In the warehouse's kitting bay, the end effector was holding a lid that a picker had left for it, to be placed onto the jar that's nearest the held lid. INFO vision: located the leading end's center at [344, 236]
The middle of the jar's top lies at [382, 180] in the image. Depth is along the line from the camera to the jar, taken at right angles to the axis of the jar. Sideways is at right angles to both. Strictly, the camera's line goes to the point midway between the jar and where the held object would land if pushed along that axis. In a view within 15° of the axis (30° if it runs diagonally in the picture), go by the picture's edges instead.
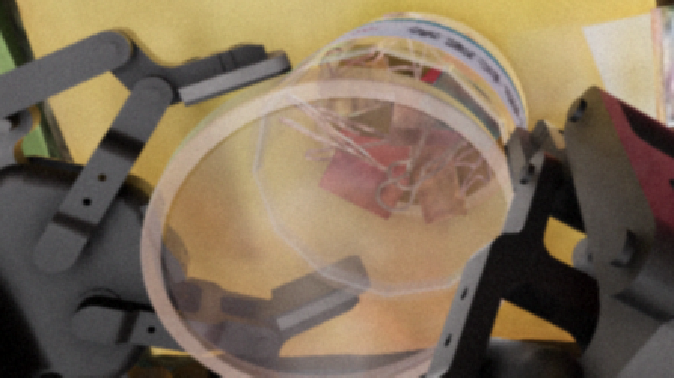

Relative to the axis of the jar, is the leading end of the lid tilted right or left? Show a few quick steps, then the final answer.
Leading end at [344, 236]
10 mm back along its center line: [346, 257]
If it were straight, that would be at [332, 256]
The difference has a component of 12.3 px right
At about 3.8 px/mm, that's 12.3 / 3.8 = 3.2 mm
Its rear end leans asin(3.2 / 10) = 19° that way, so its leading end points left
Answer: Left
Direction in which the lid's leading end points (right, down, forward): [-0.21, -0.36, 0.91]
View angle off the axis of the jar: 29 degrees
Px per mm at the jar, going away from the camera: 2.6
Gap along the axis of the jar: 37.2 mm
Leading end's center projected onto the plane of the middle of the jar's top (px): [379, 179]
